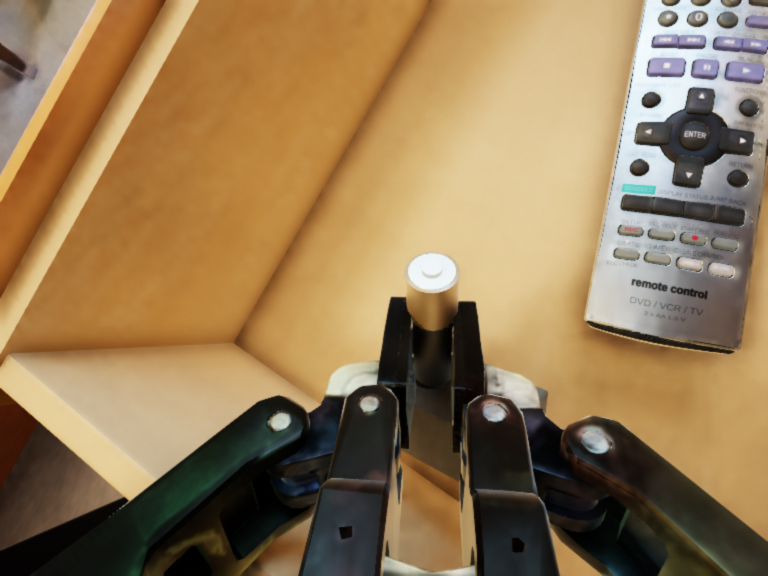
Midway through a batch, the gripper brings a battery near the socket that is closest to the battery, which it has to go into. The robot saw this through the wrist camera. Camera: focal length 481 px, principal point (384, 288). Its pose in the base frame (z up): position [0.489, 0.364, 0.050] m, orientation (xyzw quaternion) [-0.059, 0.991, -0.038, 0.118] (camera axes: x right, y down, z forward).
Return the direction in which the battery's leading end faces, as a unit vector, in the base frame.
[0.03, 0.57, -0.82]
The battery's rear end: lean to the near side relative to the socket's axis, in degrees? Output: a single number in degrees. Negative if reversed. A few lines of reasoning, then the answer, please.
If it were straight, the battery would be seen about 53° from end-on
It's seen about 30° from end-on
Its rear end leans 53 - 30 = 23° to the near side, so its leading end points to the far side
Answer: 23
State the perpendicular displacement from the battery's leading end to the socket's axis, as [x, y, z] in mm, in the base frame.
[0.4, -0.1, -0.2]
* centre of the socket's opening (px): (432, 374)
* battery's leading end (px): (433, 367)
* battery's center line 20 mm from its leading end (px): (432, 333)
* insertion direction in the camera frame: [0.07, 0.89, 0.46]
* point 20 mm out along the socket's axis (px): (430, 322)
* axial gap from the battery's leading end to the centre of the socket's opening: 2.9 mm
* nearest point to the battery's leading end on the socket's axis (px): (432, 367)
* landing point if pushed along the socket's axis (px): (433, 374)
